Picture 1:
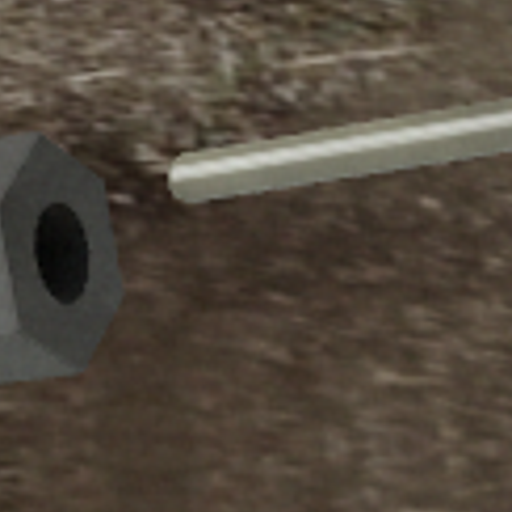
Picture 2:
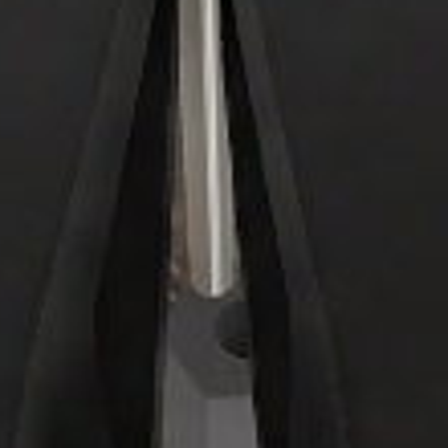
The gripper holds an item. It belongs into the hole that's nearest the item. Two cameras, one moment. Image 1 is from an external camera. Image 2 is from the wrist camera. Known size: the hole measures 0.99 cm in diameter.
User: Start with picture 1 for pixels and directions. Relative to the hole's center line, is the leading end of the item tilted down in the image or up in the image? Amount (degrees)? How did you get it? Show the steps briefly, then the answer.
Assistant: Leading end at x=176, y=180
30 mm back along its center line: x=469, y=131
If it were straight, that would be at x=469, y=134
The difference has a component of 2.6 px up in the image
At about 11.39 px/mm, that's 2.6 / 11.39 = 0.2 mm
Its tail end leans asin(0.2 / 30) = 0° that way
=> 0°
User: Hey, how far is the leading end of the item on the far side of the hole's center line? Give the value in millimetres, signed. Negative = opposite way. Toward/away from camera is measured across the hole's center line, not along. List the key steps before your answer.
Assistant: Picture 1: leading end at x=176, y=180, hole at x=62, y=252
Picture 2: leading end at x=212, y=284, hole at x=258, y=328
Let g be the gap along the axis, d the offset away from picture 1's camera, and s the offset downward in picture 1
s ≈ -5.2 mm
In picture 1 it looks 11.6 mm out along the axis: 0.85 g + 0.52 d + 0.01 s = 11.6
In picture 2 it looks -4.9 mm across the axis (right is positive): -0.86 d + 0.51 s = -4.9
Solving: g = 12.1 mm, d = 2.6 mm
=> 2.6
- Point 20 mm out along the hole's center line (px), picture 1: x=245, y=226
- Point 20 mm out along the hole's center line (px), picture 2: x=259, y=218
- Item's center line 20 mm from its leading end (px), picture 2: x=207, y=161
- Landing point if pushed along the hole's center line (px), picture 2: x=213, y=348
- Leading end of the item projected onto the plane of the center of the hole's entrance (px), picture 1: x=68, y=197
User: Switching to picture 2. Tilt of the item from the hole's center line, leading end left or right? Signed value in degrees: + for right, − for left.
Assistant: 1
